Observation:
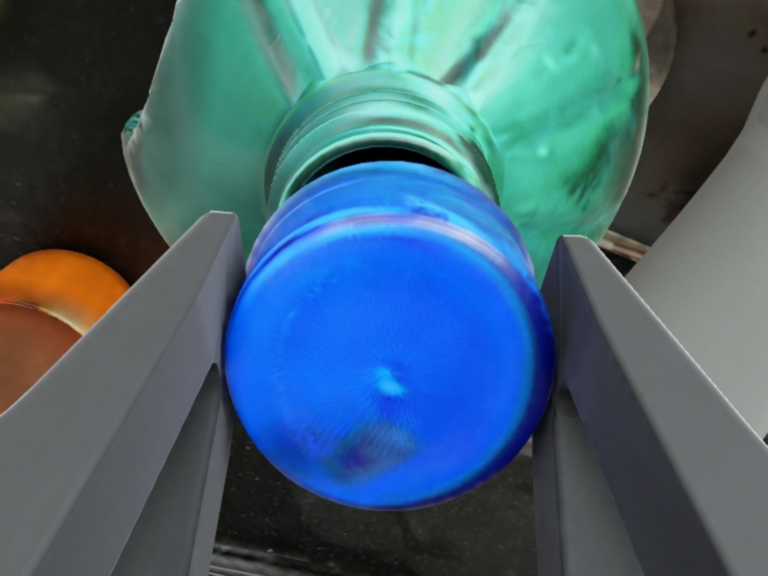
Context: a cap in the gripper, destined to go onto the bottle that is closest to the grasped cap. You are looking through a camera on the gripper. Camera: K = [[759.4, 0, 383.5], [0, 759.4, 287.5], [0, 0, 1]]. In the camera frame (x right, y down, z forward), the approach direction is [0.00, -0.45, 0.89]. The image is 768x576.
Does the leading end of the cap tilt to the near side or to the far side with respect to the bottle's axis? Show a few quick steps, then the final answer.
If it were straight, the cap would be seen about 28° from end-on
It's seen about 19° from end-on
Its rear end leans 28 - 19 = 9° to the near side, so its leading end points to the far side
Answer: far side
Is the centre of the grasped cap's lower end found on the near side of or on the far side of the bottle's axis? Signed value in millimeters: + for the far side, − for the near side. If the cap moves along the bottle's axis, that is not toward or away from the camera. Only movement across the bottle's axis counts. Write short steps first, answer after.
Leading end at [389, 303], bottle at [383, 243]
Gap along the axis ≈ 5.5 mm
Pushed straight on, it lands at [388, 283]
Its miss has a component of 40.4 px to the far side
Scale that way ≈ 7.22 px/mm
Offset = 40.4 / 7.22 = 5.6 mm
Answer: 5.6
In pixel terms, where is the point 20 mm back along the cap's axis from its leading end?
[390, 372]
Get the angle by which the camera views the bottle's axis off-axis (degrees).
24 degrees
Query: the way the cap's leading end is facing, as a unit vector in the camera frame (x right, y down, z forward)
[0.00, -0.31, 0.95]
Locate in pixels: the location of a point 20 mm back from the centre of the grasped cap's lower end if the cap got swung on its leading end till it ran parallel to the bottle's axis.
[390, 400]
